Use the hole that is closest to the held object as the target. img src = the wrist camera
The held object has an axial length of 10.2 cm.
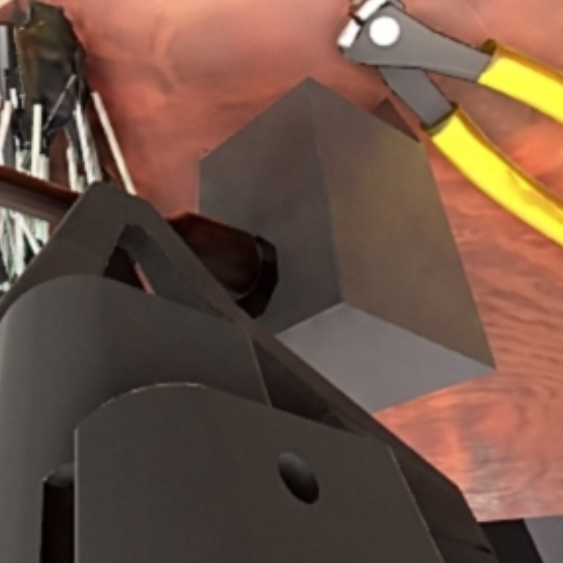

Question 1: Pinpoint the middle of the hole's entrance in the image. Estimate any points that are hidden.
[249, 278]
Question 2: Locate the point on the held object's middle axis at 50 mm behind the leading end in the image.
[54, 203]
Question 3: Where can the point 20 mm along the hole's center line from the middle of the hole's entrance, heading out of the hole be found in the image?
[182, 250]
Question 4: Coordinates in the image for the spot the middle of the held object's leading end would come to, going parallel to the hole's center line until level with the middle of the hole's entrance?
[251, 270]
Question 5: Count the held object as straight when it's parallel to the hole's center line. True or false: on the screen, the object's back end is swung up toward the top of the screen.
False
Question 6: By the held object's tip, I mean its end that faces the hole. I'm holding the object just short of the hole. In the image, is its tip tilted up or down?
Up
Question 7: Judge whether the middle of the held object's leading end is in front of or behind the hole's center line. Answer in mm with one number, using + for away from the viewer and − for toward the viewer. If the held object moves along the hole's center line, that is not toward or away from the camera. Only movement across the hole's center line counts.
0
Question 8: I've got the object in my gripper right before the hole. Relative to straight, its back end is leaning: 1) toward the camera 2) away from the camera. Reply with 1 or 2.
2
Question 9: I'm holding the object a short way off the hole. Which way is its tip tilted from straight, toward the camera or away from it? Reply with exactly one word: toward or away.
toward
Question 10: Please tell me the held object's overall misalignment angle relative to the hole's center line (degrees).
4°
